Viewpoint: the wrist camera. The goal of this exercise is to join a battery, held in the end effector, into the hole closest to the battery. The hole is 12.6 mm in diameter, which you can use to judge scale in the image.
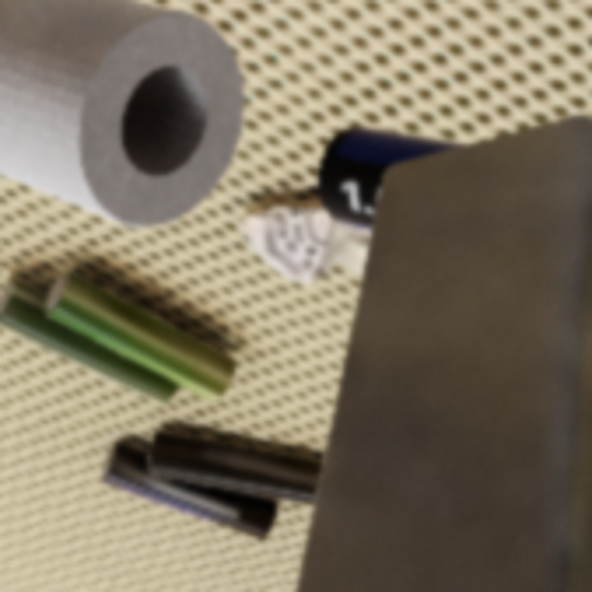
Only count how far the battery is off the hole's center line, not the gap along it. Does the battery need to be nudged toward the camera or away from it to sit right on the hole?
Toward it
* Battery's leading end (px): (347, 173)
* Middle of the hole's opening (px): (165, 121)
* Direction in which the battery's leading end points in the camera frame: [-0.70, -0.06, 0.71]
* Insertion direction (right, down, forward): [-0.68, -0.14, 0.72]
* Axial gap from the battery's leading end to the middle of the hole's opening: 20.4 mm
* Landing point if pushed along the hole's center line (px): (220, 132)
